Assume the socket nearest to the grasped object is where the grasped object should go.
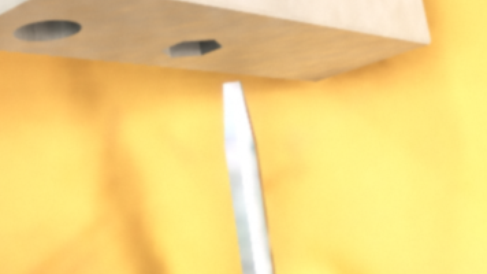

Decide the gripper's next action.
Swing the grasped object's tail end 12 degrees toward the viewer, pivoting on its leading end. Move the grasped object 4 mm to the left and 2 mm away from the viewer. Then slide it straight in.
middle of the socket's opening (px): [192, 48]
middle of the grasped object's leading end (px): [231, 82]
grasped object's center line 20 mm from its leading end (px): [254, 238]
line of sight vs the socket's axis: 75 degrees
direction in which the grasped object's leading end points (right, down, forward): [-0.14, -0.99, 0.05]
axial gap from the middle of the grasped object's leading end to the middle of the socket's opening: 6 mm
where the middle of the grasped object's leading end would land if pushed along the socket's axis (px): [225, 39]
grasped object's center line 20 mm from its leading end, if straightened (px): [257, 240]
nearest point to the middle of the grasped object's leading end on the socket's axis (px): [198, 91]
